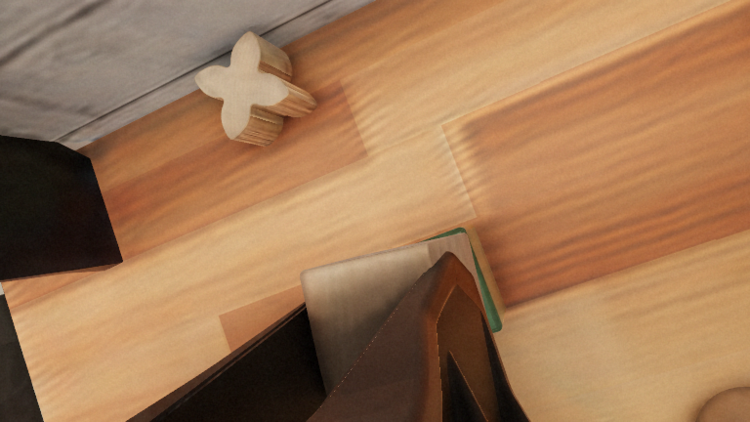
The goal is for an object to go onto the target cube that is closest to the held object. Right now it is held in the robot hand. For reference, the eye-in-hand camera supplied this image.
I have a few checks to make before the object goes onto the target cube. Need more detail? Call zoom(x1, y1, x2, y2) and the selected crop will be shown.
zoom(310, 180, 540, 410)
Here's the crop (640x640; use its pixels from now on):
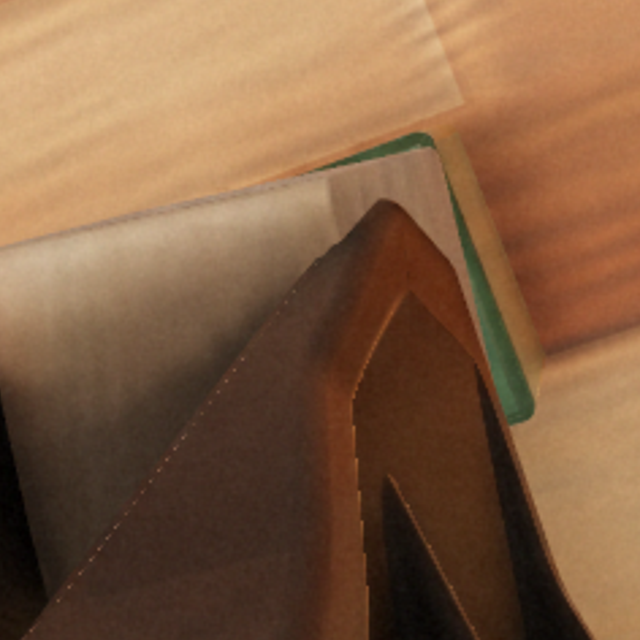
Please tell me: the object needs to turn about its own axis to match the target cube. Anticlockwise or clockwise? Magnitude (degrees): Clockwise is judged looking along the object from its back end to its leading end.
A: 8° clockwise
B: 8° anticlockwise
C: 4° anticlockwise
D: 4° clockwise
B
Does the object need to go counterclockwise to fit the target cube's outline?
Yes
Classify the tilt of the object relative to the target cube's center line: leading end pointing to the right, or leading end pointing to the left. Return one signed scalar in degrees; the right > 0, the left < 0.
9
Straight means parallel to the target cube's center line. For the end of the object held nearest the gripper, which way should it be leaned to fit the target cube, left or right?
right
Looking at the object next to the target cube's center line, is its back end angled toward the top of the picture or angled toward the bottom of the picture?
Down
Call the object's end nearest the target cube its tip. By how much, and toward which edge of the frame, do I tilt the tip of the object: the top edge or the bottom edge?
2° toward the bottom edge
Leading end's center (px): (318, 340)
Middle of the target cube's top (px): (344, 320)
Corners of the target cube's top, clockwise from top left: (159, 226), (426, 125), (541, 420), (265, 508)
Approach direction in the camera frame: [0.26, -0.02, 0.97]
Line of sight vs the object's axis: 23°
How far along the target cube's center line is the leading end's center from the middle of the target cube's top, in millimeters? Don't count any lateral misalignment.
Hard to tell from nearly end-on: about 4 to 20 mm. A look from the side would settle it.
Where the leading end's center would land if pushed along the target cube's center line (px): (342, 316)
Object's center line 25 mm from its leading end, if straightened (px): (259, 399)
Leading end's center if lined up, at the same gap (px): (321, 344)
